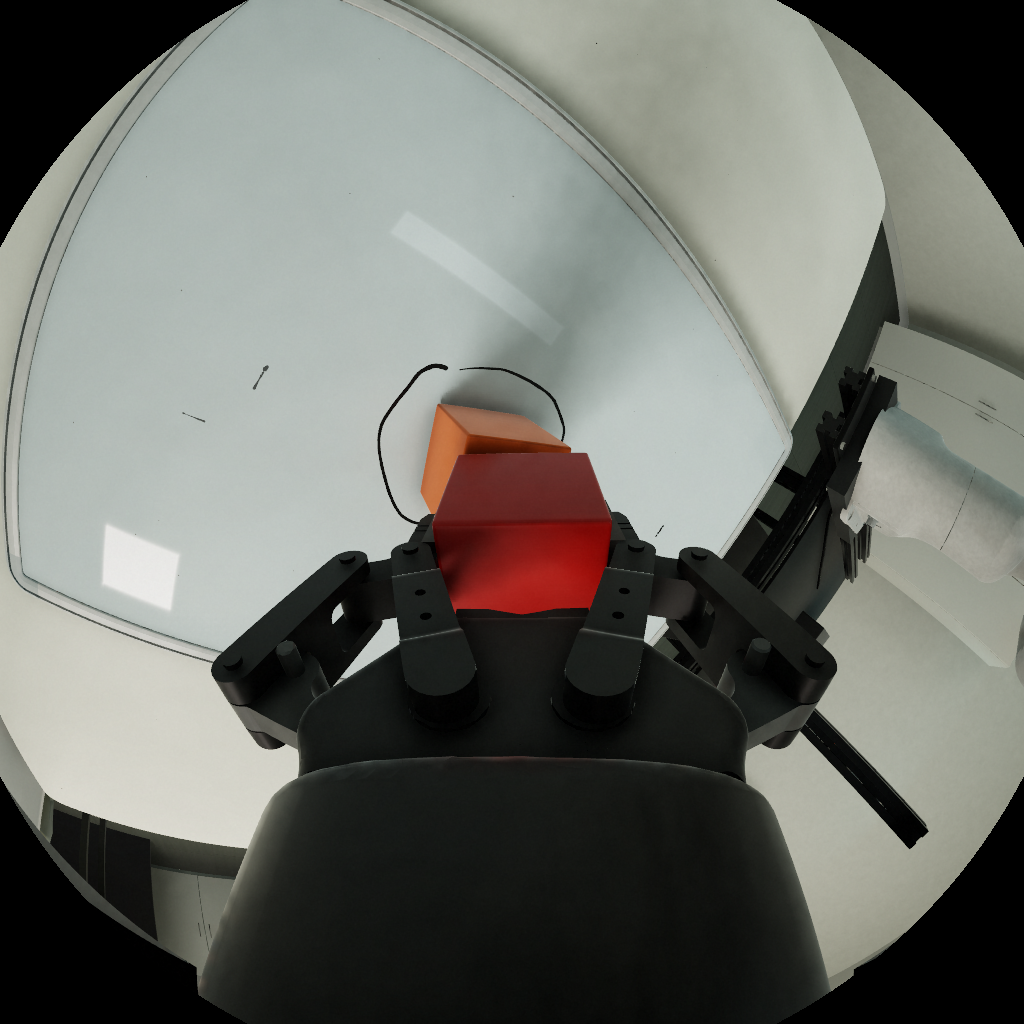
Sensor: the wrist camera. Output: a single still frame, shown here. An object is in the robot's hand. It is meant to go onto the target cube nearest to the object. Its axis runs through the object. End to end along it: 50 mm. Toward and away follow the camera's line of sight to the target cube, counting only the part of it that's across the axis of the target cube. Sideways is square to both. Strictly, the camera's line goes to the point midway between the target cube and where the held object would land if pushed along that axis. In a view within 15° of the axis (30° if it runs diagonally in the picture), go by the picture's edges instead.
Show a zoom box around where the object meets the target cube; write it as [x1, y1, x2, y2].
[440, 330, 720, 610]
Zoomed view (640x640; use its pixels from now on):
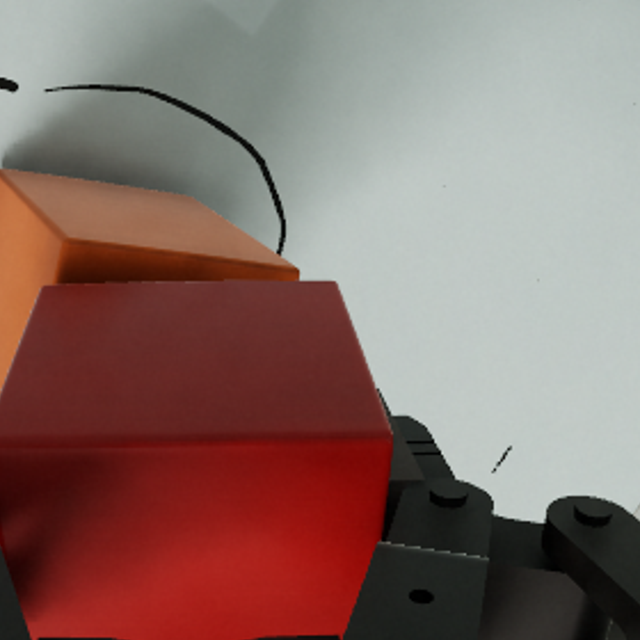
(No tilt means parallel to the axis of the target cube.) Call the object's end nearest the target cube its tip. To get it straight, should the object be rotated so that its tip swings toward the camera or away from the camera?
Toward the camera
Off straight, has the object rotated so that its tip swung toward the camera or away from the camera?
Away from the camera
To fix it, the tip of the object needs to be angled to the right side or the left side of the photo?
It needs to be angled to the left side.
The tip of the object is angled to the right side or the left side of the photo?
It is angled to the right side.
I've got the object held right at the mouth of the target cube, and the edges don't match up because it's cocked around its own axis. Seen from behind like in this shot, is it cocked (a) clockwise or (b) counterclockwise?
b
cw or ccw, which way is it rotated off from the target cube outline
ccw
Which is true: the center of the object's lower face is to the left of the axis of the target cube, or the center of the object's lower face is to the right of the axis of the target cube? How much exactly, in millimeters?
0.5 mm right
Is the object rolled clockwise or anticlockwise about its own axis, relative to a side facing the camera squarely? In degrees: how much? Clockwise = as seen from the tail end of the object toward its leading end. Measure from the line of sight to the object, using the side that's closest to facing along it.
1° anticlockwise
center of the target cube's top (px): (159, 378)
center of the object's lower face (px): (191, 408)
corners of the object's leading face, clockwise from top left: (39, 282), (338, 277), (322, 518), (65, 521)
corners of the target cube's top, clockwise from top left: (65, 239), (304, 271), (234, 487), (11, 489)
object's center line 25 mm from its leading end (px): (190, 489)
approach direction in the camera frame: [-0.41, -0.48, 0.78]
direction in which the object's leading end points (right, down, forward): [0.03, -0.51, 0.86]
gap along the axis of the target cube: 12.8 mm
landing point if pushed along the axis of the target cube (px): (162, 377)
